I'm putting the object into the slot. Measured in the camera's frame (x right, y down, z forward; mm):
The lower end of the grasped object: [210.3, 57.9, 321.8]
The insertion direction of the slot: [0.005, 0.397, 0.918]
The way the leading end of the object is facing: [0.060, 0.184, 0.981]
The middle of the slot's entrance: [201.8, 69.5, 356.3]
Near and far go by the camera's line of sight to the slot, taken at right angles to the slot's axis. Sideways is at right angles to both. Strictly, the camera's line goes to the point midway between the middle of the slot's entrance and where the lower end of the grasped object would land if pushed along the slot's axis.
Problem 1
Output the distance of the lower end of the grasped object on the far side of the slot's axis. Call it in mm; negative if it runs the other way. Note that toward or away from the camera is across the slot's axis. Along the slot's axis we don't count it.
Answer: 7
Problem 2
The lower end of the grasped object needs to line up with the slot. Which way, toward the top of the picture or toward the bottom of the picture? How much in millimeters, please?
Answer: 6 mm up
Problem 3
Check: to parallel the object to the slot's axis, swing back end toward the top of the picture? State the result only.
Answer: Yes
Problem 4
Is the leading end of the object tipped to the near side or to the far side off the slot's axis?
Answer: Far side
